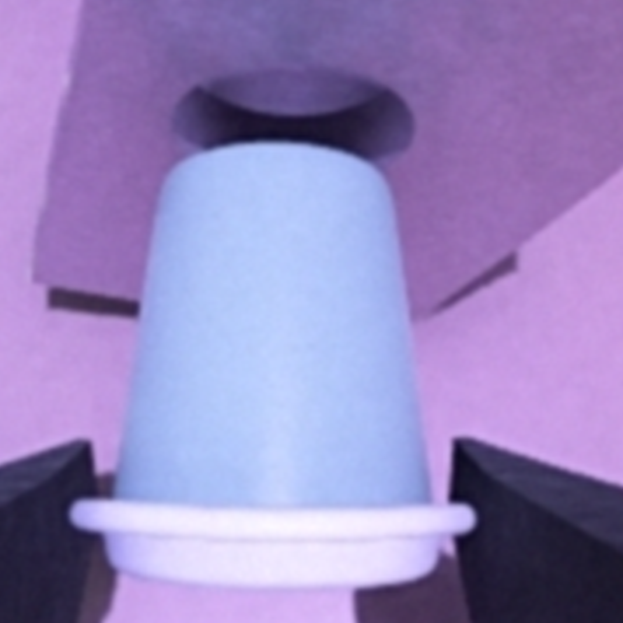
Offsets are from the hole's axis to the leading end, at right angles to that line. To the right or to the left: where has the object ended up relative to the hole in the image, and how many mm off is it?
To the left, 1.7 mm
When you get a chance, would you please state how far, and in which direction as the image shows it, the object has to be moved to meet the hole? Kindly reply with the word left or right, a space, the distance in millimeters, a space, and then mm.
right 1.7 mm
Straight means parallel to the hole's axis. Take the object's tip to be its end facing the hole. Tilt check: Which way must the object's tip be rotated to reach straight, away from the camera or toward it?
The tip must be rotated 5.1° away from the camera.
